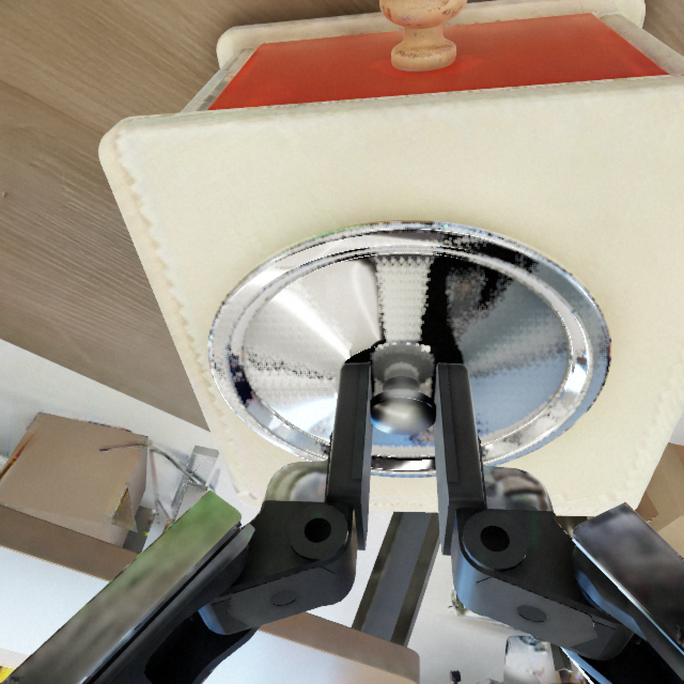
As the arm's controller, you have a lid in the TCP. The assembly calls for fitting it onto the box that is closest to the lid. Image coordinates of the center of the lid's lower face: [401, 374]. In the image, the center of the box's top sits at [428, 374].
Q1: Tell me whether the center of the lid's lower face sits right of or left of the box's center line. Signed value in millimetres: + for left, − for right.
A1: 7

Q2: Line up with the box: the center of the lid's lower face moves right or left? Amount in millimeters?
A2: 7 mm right

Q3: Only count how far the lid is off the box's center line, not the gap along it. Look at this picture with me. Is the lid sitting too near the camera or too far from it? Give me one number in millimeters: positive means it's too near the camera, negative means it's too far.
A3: +13 mm

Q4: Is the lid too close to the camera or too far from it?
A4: Too close

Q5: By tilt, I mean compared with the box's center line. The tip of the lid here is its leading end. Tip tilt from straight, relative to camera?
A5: 7° toward the camera.

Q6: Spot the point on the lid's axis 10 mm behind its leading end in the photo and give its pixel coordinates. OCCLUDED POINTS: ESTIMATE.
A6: [401, 406]

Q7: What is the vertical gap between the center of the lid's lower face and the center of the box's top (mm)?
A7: 13

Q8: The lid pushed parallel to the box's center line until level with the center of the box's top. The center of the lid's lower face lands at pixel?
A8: [401, 341]

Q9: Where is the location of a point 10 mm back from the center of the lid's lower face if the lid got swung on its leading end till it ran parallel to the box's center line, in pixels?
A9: [401, 403]

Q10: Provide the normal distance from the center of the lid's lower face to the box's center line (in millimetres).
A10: 15
